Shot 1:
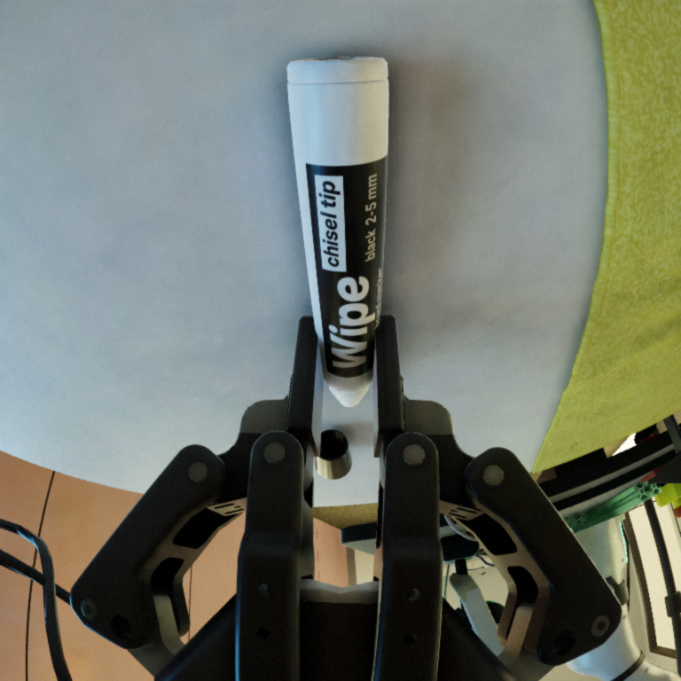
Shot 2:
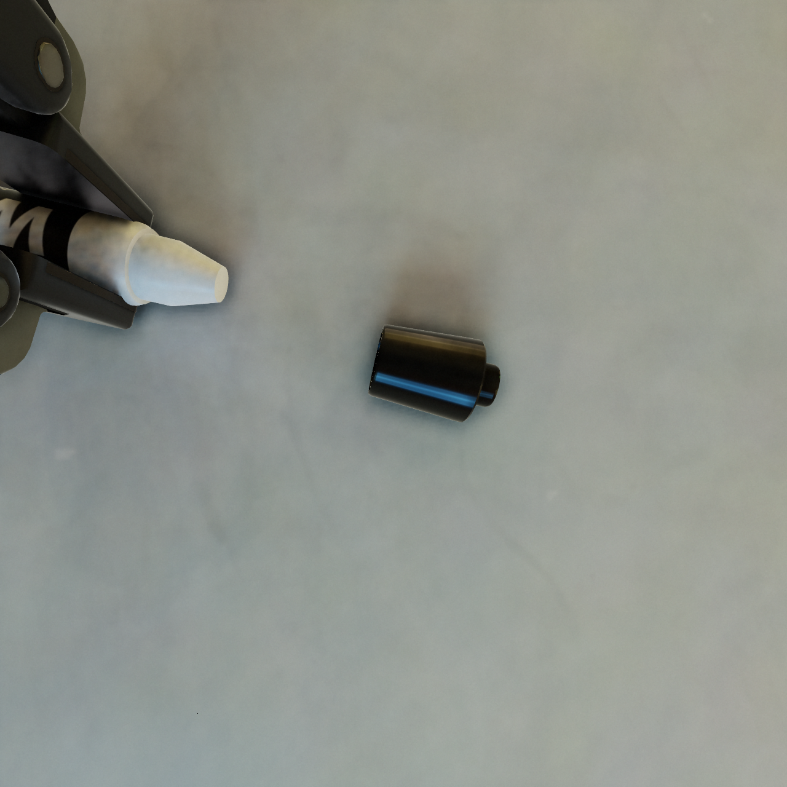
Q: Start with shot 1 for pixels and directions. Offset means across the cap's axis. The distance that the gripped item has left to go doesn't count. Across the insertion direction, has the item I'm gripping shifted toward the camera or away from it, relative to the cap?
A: It has shifted away from the camera.
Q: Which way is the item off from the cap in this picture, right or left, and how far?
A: Right, 9.0 mm
